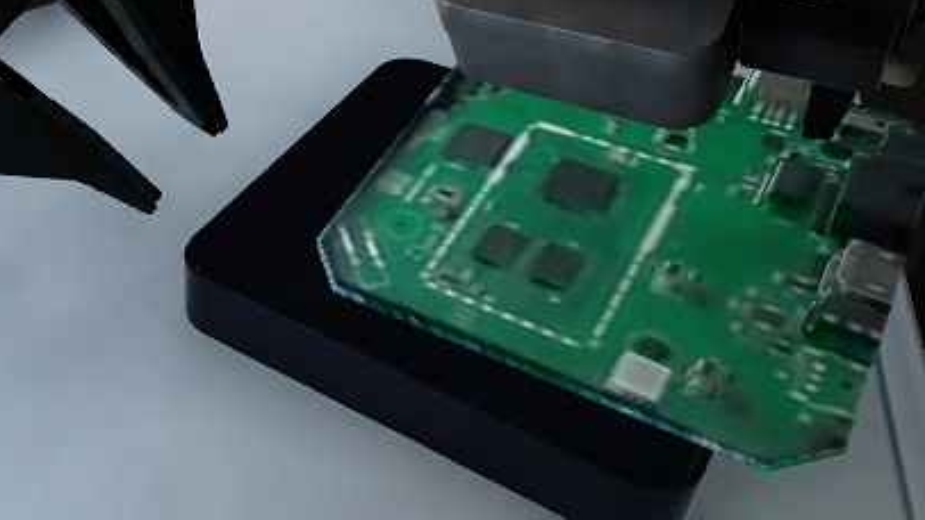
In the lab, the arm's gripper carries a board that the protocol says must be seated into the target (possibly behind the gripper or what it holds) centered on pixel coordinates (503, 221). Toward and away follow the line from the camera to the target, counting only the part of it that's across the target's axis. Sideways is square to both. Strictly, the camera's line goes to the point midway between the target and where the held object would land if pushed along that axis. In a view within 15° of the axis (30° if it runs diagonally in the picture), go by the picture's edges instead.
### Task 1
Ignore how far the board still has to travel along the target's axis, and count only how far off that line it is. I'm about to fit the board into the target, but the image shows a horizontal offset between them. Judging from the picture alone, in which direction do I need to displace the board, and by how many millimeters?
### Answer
Left, 23 mm.
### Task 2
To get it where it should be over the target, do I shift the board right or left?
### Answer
left
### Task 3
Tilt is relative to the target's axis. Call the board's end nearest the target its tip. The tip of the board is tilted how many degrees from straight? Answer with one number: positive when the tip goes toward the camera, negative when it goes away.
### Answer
-8°
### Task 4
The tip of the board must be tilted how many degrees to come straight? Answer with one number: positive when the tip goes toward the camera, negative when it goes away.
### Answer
+8°
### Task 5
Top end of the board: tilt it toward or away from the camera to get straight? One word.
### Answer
away
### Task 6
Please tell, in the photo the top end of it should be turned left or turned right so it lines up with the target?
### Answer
right
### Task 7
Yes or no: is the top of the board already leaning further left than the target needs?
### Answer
yes
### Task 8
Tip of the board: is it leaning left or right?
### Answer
Right.
